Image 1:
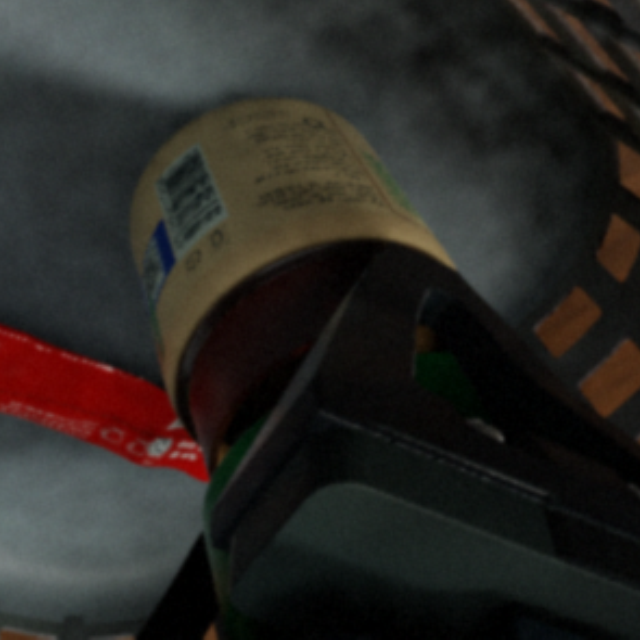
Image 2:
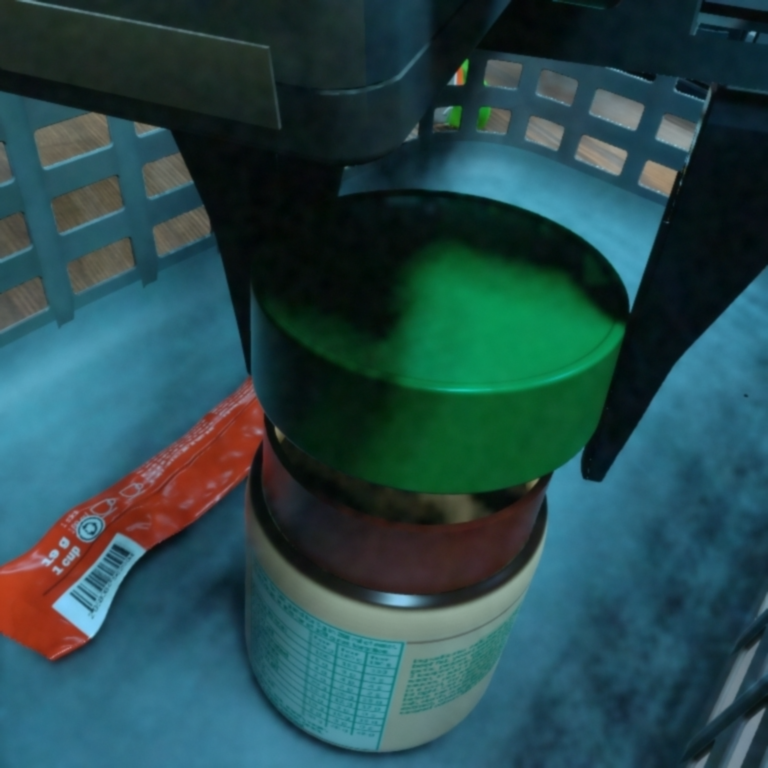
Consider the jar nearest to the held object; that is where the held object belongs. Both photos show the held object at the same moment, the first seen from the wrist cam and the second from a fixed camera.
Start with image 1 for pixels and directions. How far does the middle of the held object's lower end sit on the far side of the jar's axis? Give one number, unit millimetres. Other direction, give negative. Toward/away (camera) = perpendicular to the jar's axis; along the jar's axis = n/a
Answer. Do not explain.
-0.9
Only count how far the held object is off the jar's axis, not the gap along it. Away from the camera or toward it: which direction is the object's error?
Toward the camera.
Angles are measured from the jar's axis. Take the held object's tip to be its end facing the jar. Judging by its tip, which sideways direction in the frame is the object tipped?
Right
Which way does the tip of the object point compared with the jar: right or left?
Right
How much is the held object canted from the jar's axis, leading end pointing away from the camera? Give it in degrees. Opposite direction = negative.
-1
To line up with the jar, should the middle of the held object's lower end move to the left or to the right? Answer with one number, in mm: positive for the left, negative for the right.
+0.4
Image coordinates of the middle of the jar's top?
(361,438)
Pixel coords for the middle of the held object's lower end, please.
(385,485)
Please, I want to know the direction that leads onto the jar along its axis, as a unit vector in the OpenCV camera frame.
[-0.29, -0.57, 0.77]
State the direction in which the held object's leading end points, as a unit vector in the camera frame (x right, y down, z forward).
[-0.24, -0.61, 0.76]
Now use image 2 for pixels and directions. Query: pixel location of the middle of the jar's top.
(413,413)
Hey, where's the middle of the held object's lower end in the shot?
(427,366)
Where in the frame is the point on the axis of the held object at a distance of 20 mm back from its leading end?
(440,275)
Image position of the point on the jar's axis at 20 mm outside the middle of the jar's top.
(428,334)
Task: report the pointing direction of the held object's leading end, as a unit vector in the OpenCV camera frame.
[-0.07, 0.77, 0.63]
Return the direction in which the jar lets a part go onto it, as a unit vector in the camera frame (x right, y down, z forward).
[-0.11, 0.74, 0.66]
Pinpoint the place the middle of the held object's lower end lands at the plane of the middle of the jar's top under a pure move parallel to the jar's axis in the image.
(418,413)
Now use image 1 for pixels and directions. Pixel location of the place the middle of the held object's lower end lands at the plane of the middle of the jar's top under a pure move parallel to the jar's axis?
(362,435)
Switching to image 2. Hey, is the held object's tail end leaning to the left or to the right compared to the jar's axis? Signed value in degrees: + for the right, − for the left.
-2
